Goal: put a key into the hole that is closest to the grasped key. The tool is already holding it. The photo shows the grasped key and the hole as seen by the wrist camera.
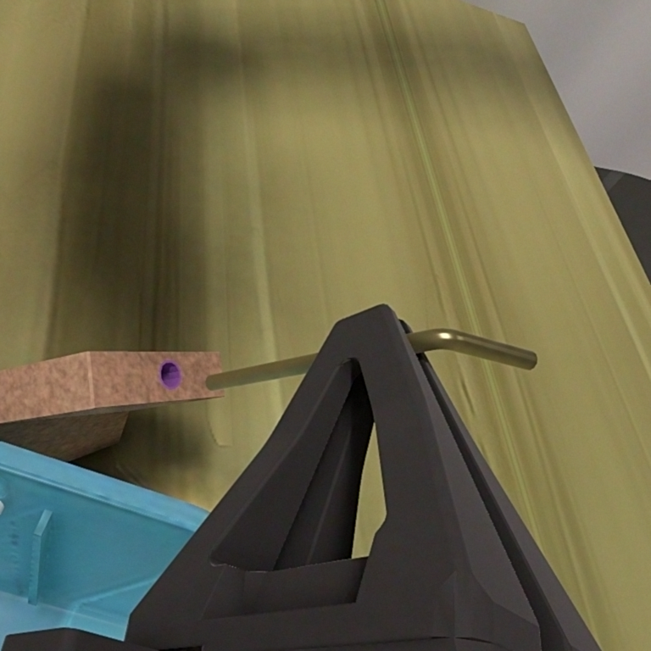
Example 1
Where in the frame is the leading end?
(211, 383)
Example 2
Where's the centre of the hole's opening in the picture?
(170, 374)
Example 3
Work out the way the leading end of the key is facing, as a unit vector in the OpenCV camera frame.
[-0.78, 0.18, 0.60]
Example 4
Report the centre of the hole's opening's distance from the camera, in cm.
19.2 cm
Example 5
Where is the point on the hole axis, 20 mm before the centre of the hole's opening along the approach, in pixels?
(225, 364)
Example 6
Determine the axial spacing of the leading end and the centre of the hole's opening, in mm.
14
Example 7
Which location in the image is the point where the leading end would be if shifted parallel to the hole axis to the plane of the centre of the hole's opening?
(173, 389)
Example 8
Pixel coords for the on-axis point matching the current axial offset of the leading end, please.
(208, 367)
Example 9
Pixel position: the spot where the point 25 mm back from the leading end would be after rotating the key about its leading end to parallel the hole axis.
(288, 370)
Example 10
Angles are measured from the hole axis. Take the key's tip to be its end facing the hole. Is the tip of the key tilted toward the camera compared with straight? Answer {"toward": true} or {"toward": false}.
{"toward": false}
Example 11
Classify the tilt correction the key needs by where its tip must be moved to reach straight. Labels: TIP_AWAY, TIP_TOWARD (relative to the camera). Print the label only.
TIP_TOWARD
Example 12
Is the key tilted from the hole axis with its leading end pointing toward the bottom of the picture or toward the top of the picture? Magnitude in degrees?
1 deg down
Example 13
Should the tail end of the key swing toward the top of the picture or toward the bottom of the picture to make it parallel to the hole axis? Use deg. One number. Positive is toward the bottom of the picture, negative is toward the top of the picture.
1
